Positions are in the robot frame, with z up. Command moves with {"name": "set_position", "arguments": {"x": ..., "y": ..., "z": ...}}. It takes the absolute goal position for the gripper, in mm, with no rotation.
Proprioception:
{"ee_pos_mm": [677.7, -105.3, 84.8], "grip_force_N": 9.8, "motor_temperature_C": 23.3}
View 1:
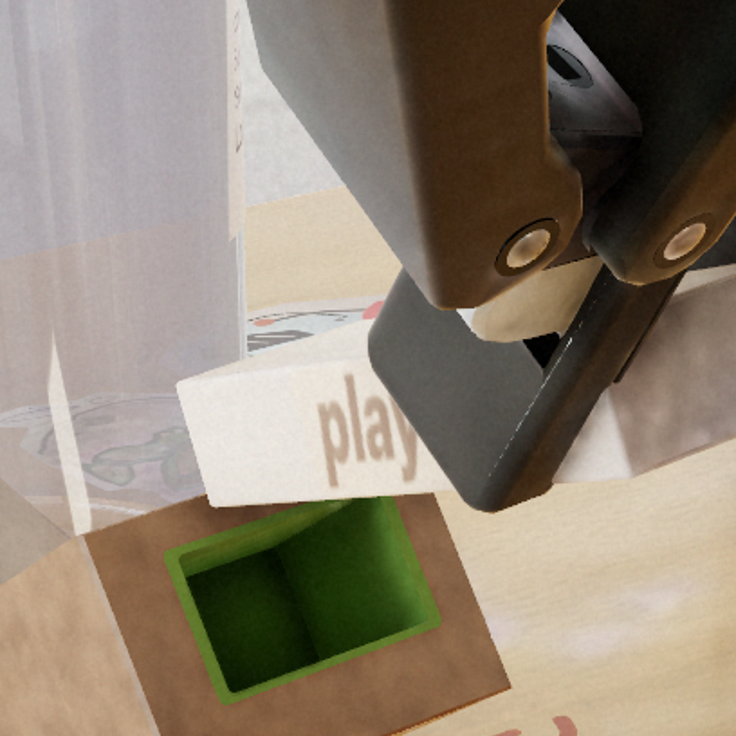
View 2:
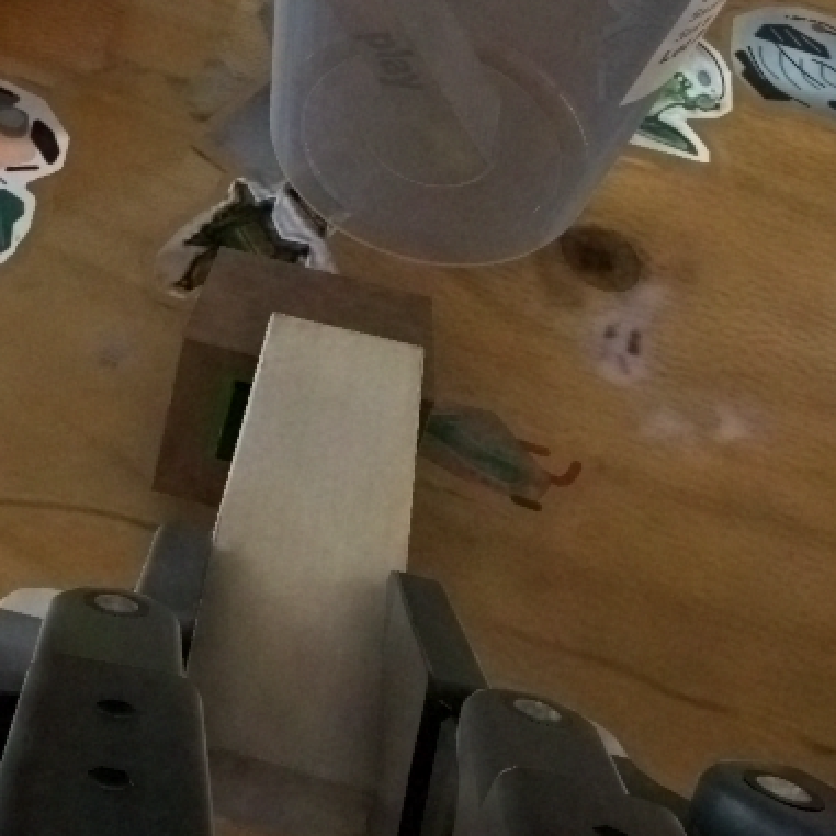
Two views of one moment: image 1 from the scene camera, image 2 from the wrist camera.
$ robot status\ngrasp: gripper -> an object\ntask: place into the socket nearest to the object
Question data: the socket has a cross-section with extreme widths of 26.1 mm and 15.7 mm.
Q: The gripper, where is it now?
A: [677.7, -105.3, 84.8]
